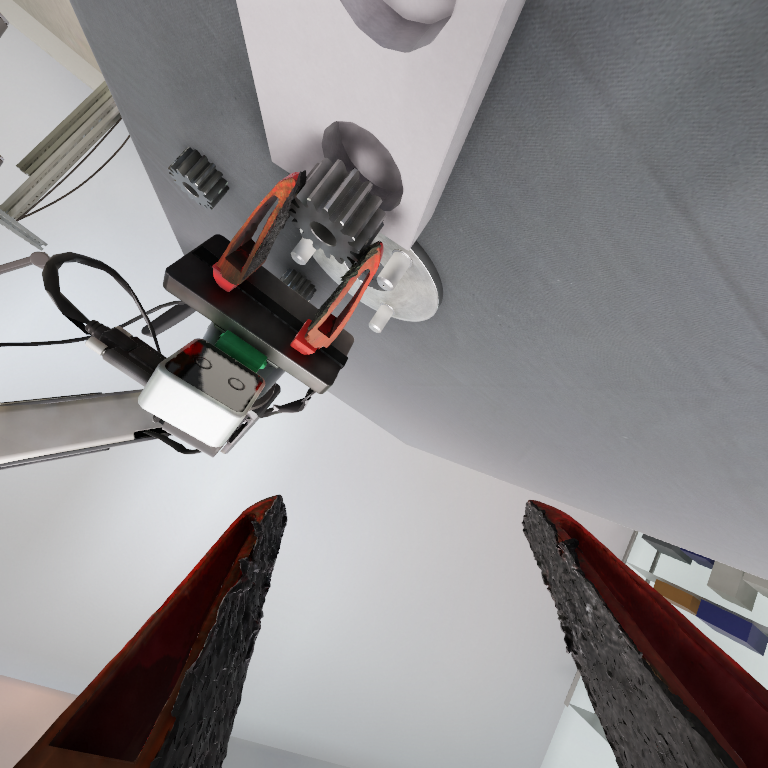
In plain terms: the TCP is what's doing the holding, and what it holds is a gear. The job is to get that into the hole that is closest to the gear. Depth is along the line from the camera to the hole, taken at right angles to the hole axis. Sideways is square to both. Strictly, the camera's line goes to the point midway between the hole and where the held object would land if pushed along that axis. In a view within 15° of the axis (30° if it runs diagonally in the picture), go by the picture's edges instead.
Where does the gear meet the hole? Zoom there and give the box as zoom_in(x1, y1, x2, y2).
zoom_in(240, 60, 460, 280)
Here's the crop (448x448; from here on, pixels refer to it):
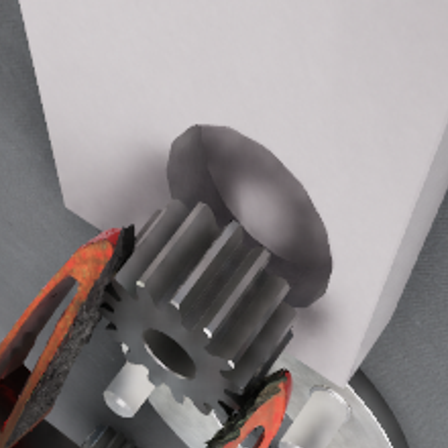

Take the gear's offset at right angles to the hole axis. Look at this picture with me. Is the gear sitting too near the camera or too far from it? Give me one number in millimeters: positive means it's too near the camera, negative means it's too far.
-10.0 mm

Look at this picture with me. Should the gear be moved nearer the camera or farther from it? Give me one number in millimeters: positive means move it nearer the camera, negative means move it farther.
+10.0 mm

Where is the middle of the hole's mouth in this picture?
(248, 226)

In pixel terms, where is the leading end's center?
(225, 279)

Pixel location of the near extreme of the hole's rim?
(290, 170)

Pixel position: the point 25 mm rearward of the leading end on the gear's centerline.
(169, 354)

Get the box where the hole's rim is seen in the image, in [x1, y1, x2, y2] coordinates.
[167, 124, 331, 308]

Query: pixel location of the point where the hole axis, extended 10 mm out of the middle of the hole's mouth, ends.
(226, 256)

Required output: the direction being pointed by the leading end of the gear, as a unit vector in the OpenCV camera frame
[0.52, -0.83, 0.20]

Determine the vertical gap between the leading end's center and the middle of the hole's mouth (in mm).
8.2 mm

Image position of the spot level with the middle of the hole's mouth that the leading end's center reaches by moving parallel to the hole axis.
(242, 256)
